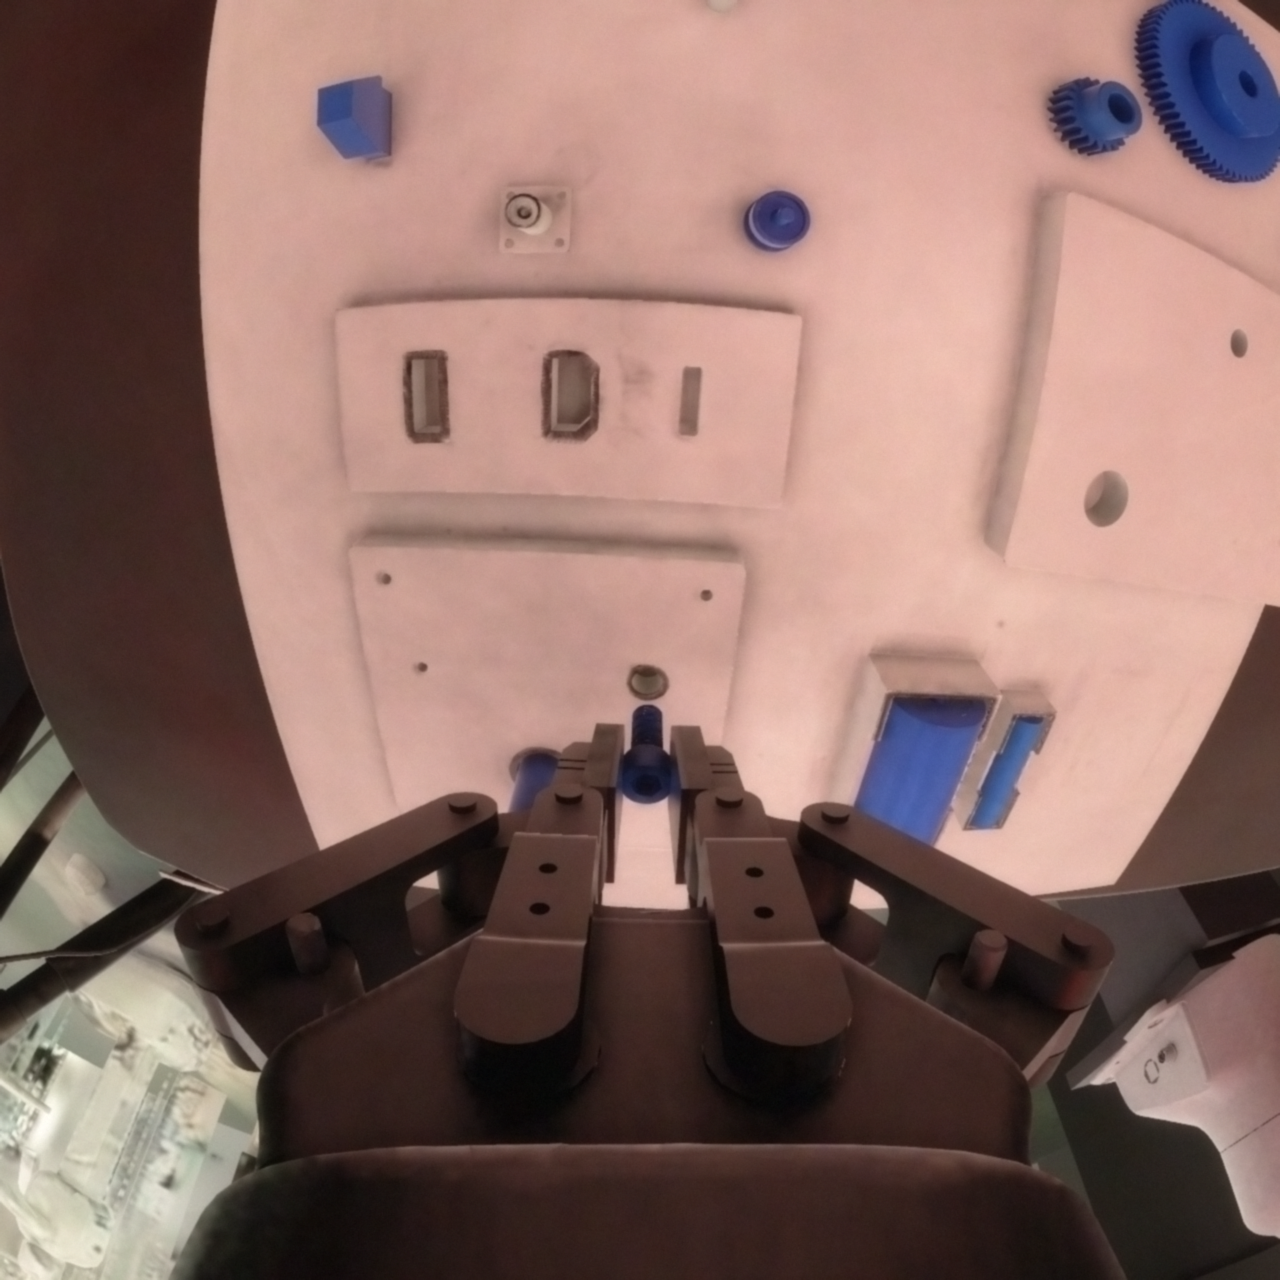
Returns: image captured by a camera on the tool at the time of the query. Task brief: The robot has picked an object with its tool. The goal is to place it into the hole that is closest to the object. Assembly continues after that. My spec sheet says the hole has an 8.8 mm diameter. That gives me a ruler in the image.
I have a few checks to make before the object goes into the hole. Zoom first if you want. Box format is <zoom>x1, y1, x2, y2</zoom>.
<zoom>610, 650, 790, 830</zoom>
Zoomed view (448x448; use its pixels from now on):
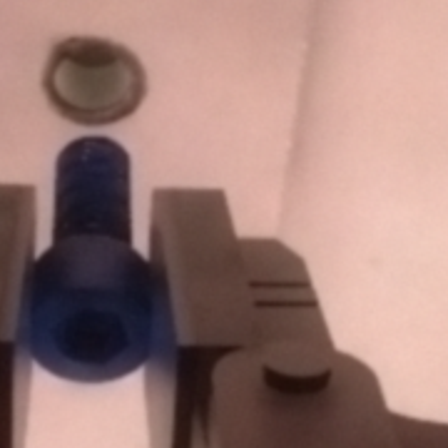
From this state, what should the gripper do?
It's lined up and straight, so push it straight in.
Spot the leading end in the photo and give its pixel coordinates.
(93, 163)
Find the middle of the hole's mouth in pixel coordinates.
(92, 81)
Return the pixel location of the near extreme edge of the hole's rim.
(93, 49)
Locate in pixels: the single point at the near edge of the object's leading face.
(94, 132)
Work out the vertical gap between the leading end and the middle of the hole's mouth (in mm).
16 mm
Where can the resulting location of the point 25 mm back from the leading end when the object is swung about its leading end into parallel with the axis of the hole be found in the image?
(88, 316)
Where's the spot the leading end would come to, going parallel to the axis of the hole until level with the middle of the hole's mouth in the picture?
(95, 82)
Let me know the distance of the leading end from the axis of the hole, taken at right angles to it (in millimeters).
0 mm
